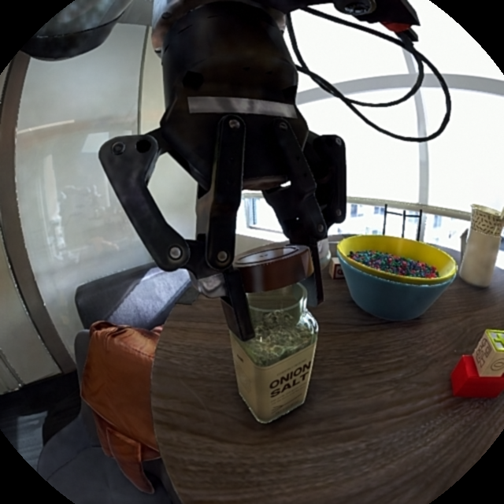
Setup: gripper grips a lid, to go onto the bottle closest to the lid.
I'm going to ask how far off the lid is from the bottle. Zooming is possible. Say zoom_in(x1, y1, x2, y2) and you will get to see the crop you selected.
zoom_in(210, 210, 350, 350)
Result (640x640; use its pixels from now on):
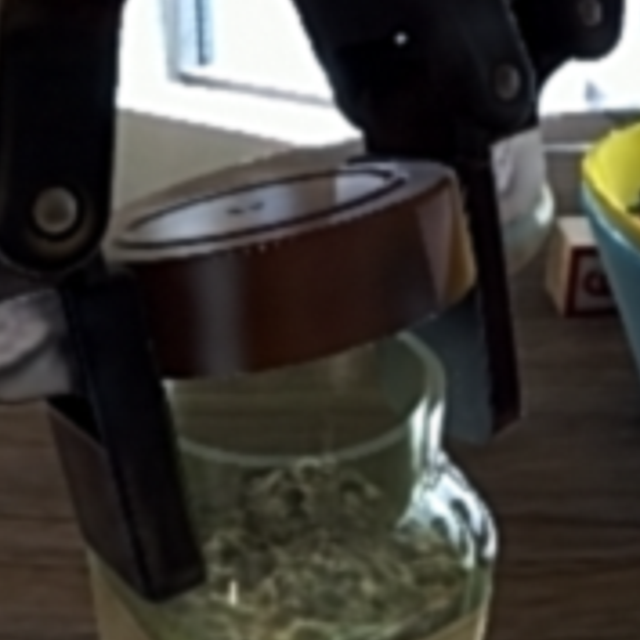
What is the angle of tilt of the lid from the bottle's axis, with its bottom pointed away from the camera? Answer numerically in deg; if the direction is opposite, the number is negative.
-10
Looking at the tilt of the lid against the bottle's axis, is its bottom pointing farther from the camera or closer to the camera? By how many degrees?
10° closer
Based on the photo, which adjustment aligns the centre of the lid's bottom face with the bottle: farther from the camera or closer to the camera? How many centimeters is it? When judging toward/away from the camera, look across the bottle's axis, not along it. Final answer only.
0.06 cm closer
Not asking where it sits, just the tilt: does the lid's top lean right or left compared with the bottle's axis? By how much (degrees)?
11° left
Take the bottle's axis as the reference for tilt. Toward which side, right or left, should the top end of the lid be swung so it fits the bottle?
right
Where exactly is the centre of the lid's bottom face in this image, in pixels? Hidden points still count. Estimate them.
(279, 307)
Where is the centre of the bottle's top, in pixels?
(283, 374)
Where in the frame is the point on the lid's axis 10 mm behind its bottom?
(261, 224)
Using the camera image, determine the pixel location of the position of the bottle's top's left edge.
(120, 375)
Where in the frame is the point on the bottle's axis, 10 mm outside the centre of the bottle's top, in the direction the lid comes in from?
(282, 298)
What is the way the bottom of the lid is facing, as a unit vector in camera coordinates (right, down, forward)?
[0.22, 0.97, 0.12]
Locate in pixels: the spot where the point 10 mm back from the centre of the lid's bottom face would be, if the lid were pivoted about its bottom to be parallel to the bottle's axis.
(278, 226)
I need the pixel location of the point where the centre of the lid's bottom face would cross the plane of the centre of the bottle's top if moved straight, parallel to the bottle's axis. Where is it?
(280, 372)
